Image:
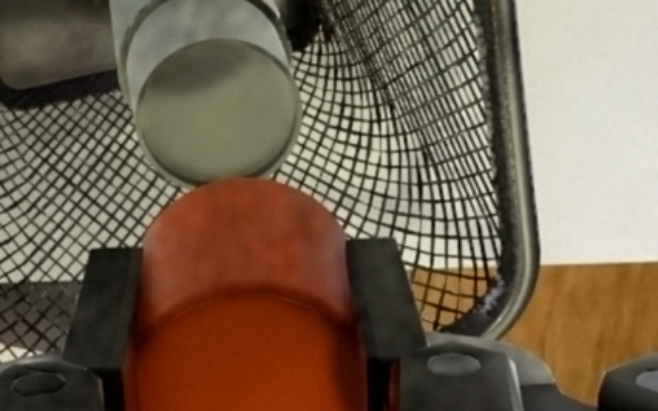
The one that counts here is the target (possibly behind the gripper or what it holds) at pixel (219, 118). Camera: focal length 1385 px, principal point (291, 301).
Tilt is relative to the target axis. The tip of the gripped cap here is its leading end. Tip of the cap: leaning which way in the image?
Right

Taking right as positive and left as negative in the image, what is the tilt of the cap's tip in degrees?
5.9°

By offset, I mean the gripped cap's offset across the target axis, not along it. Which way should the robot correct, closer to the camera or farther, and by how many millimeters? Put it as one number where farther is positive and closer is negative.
-8 mm

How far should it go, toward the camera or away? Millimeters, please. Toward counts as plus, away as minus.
+8 mm
